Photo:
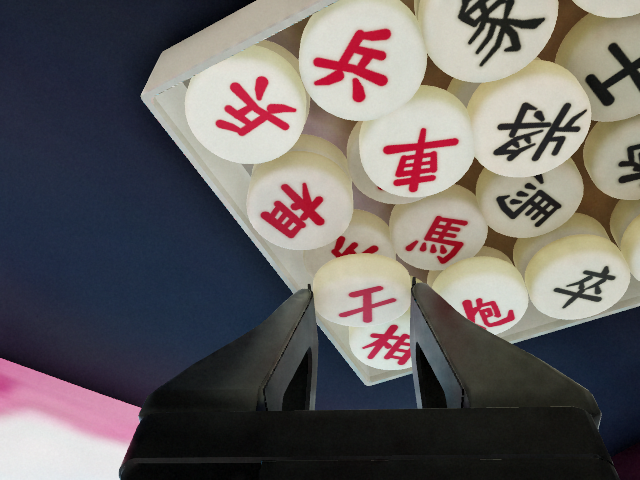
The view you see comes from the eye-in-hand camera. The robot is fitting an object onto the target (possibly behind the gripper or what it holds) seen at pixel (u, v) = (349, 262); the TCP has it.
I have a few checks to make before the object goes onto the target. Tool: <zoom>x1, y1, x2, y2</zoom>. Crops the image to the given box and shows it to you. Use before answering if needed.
<zoom>260, 160, 460, 360</zoom>
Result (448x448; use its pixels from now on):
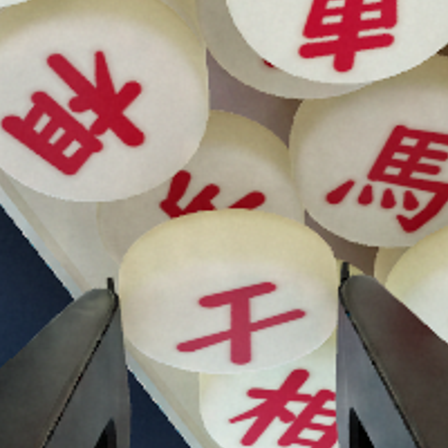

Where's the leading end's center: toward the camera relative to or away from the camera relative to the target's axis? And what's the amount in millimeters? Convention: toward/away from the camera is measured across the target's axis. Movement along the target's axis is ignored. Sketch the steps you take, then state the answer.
Leading end at (226, 262), target at (200, 229)
Gap along the axis ≈ 6.4 mm
Pushed straight on, it lands at (225, 227)
Its miss has a component of 1.2 px toward the camera
Scale that way ≈ 5.79 px/mm
Offset = 1.2 / 5.79 = 0.2 mm
So: toward, 0.2 mm

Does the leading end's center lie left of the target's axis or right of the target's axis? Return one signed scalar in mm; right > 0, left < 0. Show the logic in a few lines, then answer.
Leading end at (226, 262), target at (200, 229)
Gap along the axis ≈ 6.4 mm
Pushed straight on, it lands at (225, 227)
Its miss has a component of 24.8 px right
Scale that way ≈ 7.92 px/mm
Offset = 24.8 / 7.92 = 3.1 mm
So: +3.1

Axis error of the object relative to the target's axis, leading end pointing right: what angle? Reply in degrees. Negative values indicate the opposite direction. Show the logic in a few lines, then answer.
Leading end at (226, 262)
10 mm back along its center line: (230, 334)
If it were straight, that would be at (229, 322)
The difference has a component of 0.1 px right
At about 8.49 px/mm, that's 0.1 / 8.49 = 0.0 mm
Its back end leans asin(0.0 / 10) = 0° that way
So: 0

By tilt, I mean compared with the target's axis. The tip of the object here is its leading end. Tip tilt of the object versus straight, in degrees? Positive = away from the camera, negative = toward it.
-14°

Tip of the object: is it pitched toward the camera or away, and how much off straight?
Toward, 14°
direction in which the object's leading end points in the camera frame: [0.00, -0.81, 0.58]
